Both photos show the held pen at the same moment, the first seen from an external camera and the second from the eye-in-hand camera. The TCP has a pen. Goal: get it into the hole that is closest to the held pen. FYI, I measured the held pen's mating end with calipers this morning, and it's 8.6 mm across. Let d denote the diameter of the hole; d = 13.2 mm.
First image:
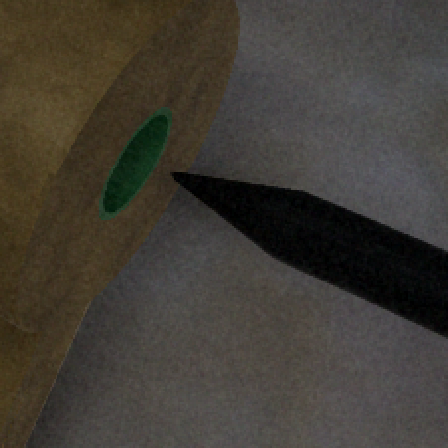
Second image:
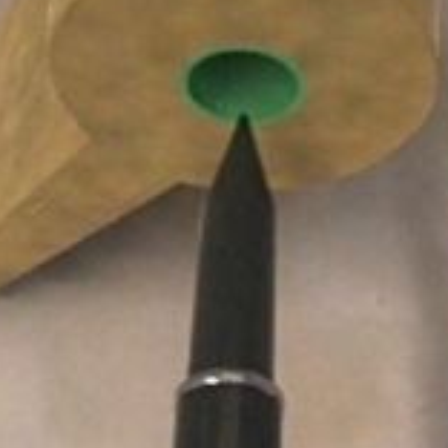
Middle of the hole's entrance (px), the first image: (136, 163)
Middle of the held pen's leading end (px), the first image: (171, 173)
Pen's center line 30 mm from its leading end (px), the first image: (399, 273)
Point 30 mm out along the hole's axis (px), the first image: (356, 291)
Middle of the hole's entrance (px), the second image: (242, 86)
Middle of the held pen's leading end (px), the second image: (244, 112)
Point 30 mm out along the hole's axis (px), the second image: (230, 317)
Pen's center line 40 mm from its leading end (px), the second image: (229, 399)
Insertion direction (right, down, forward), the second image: [0.04, -0.95, 0.31]
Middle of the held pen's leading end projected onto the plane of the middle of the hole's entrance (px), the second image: (245, 78)
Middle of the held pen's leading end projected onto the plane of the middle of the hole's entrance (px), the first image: (138, 154)

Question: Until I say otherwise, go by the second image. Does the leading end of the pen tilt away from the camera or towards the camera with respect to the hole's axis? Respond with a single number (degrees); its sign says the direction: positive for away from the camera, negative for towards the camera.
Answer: +12

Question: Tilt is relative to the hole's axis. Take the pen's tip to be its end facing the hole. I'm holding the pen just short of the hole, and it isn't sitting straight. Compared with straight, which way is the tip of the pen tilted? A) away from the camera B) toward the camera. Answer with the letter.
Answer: A

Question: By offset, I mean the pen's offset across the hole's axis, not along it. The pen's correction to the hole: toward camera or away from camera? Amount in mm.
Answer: Away from camera, 1.5 mm.

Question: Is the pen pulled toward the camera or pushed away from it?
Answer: pulled

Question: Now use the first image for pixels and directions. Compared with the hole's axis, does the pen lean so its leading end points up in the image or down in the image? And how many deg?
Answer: Down, 6 degrees

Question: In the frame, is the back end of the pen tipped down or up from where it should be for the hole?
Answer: up

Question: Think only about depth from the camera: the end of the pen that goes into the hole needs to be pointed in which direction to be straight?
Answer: Toward the camera

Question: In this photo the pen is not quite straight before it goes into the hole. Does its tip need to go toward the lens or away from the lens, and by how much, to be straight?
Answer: Toward the lens, 11°
